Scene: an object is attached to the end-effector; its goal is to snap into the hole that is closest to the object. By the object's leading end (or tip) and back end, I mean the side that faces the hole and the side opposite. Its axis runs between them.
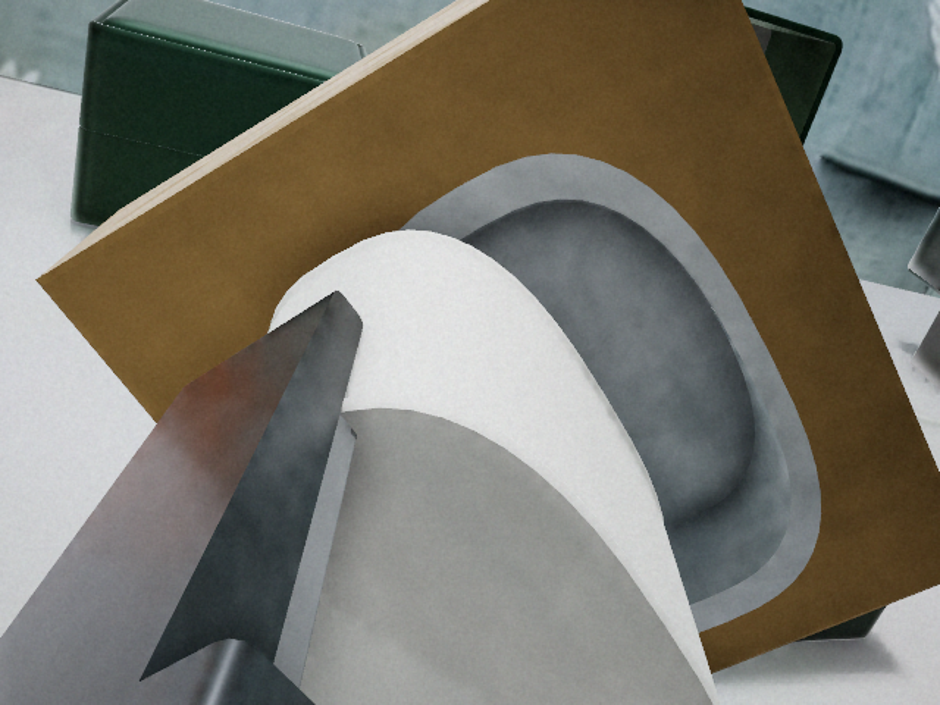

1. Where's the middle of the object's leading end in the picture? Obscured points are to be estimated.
(478, 457)

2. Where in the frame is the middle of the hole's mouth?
(606, 431)

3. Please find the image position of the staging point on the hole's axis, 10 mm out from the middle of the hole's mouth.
(615, 467)

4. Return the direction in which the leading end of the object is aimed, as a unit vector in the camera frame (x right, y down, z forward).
[0.00, -0.45, 0.89]

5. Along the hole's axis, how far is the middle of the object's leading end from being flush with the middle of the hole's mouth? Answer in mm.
13.4 mm

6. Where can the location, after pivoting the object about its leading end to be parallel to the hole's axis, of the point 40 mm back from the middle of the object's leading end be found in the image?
(476, 677)

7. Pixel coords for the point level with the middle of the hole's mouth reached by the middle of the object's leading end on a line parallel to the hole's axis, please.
(478, 409)

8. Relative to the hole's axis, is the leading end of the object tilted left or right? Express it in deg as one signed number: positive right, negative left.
-0.9

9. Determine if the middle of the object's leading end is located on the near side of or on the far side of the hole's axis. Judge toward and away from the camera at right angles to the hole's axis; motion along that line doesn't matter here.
Near side

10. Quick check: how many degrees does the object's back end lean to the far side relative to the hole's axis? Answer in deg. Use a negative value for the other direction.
0.5

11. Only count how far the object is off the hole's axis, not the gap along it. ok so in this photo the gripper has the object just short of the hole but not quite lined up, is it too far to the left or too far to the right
too far to the left

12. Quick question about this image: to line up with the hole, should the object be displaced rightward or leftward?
It should be displaced rightward.

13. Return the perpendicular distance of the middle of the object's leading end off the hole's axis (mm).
20.1 mm
